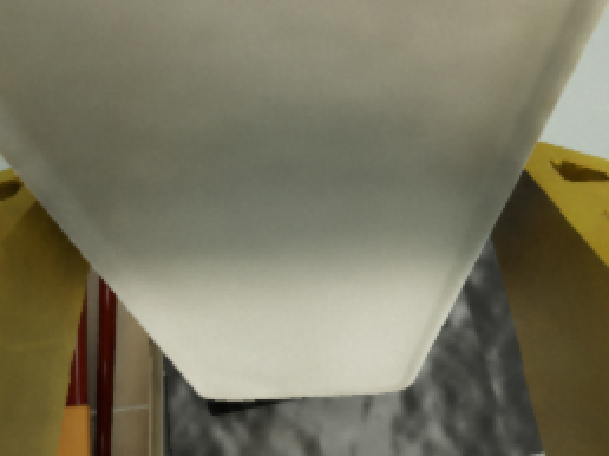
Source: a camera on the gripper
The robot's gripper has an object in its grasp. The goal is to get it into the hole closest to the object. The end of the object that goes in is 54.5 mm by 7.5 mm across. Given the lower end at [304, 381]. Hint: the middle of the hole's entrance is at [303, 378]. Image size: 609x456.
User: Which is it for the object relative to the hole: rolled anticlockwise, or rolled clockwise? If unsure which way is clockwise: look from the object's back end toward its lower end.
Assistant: clockwise
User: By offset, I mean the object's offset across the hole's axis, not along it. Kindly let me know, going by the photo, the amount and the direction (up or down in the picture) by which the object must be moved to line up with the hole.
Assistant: Up, 2.8 mm
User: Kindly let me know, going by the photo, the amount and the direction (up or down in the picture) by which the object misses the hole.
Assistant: Down, 2.8 mm
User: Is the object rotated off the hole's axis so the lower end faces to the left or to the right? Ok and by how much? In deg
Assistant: 1.1° right
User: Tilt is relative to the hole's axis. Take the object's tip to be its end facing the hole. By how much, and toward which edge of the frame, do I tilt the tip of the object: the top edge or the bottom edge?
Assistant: 4.9° toward the top edge
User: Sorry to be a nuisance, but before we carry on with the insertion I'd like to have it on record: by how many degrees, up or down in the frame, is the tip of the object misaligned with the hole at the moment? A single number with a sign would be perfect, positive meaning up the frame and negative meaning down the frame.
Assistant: -4.9°
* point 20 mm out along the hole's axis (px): [302, 371]
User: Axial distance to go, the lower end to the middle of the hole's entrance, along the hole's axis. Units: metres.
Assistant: Hard to tell from nearly end-on: roughly 0.0140 to 0.0380 m. A side view would help.
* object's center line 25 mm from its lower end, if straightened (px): [304, 371]
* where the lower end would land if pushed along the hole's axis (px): [305, 389]
